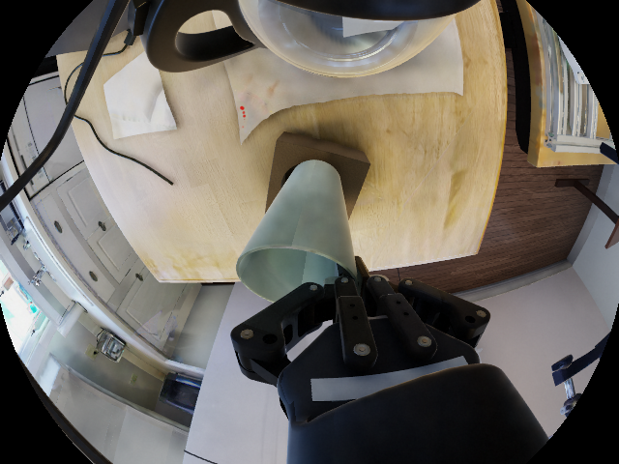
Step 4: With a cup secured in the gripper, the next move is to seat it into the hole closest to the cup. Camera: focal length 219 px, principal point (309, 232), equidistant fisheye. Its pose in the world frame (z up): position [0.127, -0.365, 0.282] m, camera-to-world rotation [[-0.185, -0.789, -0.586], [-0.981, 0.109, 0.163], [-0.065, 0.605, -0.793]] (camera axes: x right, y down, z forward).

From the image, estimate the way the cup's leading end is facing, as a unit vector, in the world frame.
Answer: [0.16, -0.10, -0.98]
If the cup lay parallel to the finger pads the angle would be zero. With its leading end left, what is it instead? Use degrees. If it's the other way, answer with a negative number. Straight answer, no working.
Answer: -8
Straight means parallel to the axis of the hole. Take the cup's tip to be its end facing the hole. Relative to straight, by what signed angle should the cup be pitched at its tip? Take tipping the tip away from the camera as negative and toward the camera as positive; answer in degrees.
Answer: -10°
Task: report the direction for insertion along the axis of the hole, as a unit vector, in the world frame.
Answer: [0.00, 0.00, -1.00]
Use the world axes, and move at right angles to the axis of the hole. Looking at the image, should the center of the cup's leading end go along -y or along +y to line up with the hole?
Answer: +y
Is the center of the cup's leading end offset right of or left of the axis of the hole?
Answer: right
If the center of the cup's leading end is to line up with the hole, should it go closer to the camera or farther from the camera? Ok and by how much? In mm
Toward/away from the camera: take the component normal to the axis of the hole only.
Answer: farther, 17 mm
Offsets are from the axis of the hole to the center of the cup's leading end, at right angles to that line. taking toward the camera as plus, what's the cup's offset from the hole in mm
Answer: +17 mm
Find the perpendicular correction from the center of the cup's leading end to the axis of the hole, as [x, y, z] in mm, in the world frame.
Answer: [-14.2, 11.3, 0.0]
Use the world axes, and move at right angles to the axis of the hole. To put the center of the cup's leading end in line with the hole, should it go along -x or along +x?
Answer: -x
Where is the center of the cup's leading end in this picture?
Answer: (315, 181)
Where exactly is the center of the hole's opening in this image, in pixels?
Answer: (308, 189)
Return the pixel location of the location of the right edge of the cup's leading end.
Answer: (340, 185)
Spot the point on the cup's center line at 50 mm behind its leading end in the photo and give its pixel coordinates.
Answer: (309, 211)
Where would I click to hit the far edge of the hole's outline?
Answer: (305, 213)
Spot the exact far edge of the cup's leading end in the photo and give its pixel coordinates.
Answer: (313, 200)
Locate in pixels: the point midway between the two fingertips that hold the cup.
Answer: (347, 267)
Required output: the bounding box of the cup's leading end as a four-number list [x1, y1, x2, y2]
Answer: [291, 159, 340, 200]
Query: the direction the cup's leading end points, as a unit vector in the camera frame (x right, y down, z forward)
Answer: [0.13, -0.73, 0.67]
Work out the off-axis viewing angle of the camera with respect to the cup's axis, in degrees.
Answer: 34°
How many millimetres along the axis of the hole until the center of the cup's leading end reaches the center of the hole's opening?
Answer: Hard to tell from this far: probably 0 to 26 mm. A closer look would settle it.
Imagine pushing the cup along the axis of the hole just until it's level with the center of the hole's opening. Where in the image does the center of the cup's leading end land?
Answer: (316, 177)
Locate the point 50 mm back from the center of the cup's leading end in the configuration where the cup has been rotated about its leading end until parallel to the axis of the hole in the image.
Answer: (313, 203)
